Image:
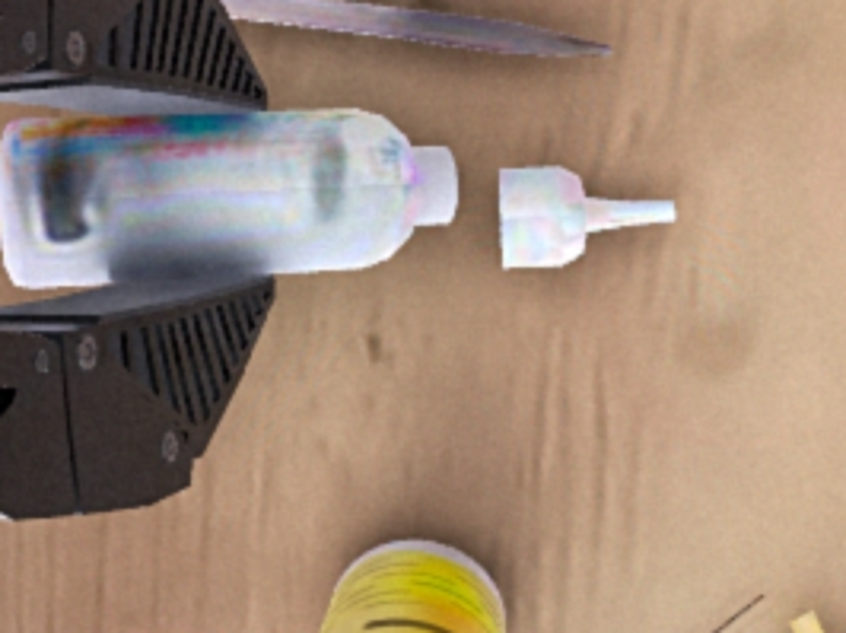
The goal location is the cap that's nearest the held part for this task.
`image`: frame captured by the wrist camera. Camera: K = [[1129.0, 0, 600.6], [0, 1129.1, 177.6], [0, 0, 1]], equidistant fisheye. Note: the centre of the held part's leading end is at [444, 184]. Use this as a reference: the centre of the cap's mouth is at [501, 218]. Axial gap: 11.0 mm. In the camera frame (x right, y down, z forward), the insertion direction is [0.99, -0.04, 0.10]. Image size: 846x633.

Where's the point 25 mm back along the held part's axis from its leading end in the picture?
[323, 190]
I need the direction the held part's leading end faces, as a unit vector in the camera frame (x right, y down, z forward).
[0.90, -0.04, 0.44]
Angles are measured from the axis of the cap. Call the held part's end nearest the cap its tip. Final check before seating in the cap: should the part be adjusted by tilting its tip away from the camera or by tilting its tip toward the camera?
It should be adjusted by tilting its tip 21° toward the camera.
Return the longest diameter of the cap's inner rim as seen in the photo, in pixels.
84 px
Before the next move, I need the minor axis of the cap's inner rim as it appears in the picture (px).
1 px
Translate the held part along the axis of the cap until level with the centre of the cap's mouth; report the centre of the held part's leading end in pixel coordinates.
[499, 182]
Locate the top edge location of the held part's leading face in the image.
[443, 145]
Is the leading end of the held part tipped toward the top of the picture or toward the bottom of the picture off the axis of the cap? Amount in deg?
up, 1°
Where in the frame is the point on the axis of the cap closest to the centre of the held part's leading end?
[446, 220]
